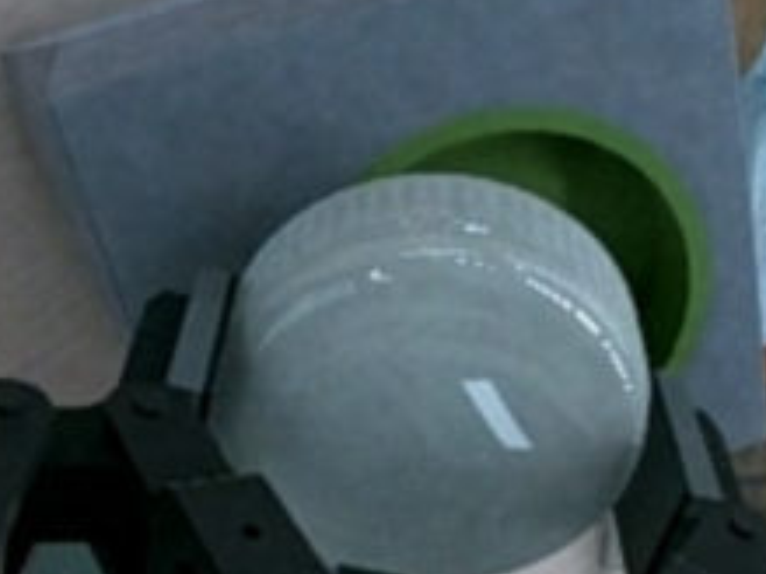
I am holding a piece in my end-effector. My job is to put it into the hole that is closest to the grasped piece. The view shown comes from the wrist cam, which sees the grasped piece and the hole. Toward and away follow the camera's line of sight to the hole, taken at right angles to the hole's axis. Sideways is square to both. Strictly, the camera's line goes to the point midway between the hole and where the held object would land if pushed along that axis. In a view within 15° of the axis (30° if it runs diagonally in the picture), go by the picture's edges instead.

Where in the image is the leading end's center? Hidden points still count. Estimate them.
(432, 354)
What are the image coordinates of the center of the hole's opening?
(508, 315)
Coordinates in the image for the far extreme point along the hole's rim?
(570, 453)
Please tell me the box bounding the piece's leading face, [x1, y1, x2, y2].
[229, 172, 636, 504]
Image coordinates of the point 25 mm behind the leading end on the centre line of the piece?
(432, 449)
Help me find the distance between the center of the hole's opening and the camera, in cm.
23.6 cm
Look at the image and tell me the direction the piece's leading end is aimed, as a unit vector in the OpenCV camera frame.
[0.01, -0.57, 0.82]
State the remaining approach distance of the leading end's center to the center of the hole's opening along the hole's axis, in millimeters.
19.9 mm
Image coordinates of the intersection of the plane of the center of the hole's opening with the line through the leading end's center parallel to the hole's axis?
(410, 300)
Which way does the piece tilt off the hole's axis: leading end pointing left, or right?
right
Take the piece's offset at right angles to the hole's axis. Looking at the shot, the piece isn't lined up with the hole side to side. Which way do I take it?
Right
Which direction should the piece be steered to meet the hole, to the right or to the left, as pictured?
It should be steered to the right.
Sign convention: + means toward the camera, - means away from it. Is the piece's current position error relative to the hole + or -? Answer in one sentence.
The error is +.
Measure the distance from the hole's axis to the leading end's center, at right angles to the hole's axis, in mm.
19.6 mm
